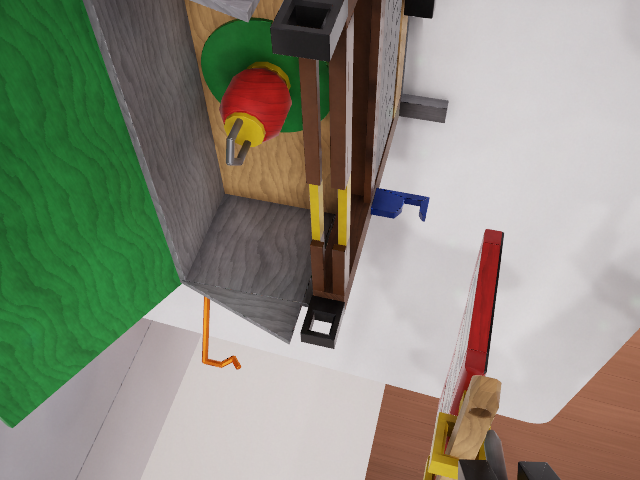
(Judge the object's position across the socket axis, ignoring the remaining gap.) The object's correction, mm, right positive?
-3.6 mm

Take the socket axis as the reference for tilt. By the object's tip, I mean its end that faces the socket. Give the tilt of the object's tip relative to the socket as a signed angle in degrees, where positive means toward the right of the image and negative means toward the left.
-13.6°

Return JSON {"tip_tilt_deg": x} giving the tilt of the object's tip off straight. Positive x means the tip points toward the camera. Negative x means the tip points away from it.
{"tip_tilt_deg": -6.9}

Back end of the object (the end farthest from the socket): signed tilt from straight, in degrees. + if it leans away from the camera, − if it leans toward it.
-6.9°

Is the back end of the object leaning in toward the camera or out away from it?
toward

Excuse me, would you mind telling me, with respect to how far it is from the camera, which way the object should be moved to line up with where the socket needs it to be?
Nearer the camera

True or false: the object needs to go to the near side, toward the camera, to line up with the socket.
True
